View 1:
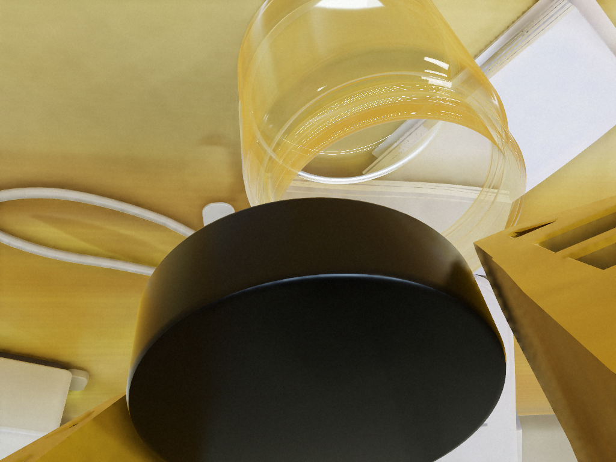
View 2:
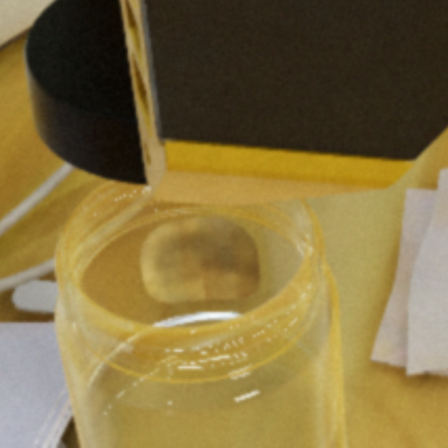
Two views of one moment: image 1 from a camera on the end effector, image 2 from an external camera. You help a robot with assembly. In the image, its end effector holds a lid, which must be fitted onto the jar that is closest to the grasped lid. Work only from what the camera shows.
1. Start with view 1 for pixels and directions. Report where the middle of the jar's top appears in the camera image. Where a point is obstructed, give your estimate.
(395, 223)
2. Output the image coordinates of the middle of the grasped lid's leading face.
(311, 327)
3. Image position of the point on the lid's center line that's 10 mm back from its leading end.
(319, 385)
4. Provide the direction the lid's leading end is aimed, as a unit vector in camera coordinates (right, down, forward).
[-0.10, -0.65, 0.76]
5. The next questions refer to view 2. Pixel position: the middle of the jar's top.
(186, 239)
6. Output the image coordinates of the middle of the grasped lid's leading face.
(177, 100)
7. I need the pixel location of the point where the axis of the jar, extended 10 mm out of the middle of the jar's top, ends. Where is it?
(180, 194)
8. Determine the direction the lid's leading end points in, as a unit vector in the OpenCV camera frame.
[0.09, 0.83, 0.56]
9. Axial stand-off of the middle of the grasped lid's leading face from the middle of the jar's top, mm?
16.8 mm
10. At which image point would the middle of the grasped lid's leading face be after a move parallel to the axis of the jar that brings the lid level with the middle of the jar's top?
(186, 175)
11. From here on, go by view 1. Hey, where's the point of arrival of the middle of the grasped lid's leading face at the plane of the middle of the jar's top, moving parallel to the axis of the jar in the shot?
(298, 247)
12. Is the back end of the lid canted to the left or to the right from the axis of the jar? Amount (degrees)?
left, 0.4 degrees
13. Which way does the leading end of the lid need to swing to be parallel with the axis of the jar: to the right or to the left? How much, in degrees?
left, 0.4 degrees
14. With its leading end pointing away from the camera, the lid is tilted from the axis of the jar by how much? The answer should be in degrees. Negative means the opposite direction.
+2.9
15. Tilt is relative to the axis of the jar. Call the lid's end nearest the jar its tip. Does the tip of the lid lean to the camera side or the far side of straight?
It leans to the far side, by 2.9°.
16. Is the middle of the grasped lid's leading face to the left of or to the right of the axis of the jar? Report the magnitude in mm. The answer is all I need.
left, 16.7 mm
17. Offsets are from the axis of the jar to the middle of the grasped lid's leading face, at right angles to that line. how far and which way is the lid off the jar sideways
16.7 mm left
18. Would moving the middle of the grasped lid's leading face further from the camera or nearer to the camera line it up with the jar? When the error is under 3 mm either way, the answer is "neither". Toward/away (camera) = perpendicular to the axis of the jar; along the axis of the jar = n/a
neither
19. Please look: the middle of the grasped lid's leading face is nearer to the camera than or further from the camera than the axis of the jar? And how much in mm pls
0.0 mm
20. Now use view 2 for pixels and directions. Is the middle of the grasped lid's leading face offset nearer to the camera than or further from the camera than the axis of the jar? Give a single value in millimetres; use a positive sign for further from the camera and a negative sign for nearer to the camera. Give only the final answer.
+16.6
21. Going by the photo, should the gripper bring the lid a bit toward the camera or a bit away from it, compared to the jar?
A bit toward the camera, 16.6 mm.
